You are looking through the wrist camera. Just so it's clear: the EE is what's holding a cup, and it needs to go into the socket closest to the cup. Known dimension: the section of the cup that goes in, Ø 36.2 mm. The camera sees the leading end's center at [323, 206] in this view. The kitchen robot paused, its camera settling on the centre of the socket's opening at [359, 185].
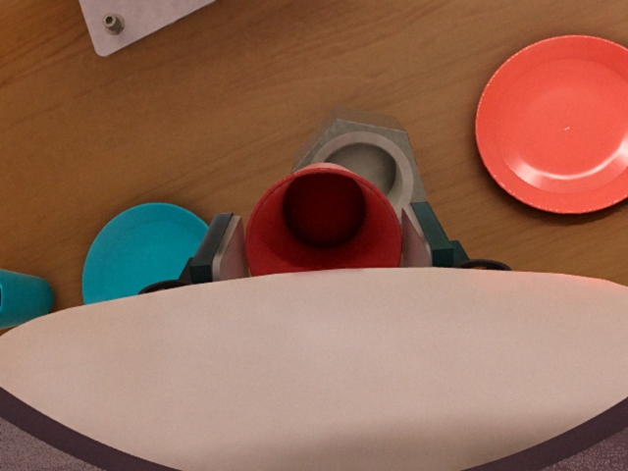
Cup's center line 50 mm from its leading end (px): [323, 243]
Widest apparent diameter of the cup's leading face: 89 px
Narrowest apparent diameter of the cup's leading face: 87 px

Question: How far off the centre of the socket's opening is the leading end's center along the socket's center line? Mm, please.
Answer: Hard to tell from nearly end-on: roughly 45 to 73 mm. A side view would help.
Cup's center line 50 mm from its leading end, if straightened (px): [322, 258]
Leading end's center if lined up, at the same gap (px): [367, 222]
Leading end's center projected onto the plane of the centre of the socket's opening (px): [324, 172]

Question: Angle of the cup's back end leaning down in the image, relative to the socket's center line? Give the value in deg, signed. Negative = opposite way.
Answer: -4.7

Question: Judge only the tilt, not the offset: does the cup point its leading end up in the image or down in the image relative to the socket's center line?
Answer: Down

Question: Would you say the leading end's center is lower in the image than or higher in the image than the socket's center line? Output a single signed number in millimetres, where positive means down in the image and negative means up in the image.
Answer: -6

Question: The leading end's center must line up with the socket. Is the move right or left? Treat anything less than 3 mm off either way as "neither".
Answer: Right

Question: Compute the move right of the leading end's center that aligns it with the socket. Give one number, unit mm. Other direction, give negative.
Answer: +15
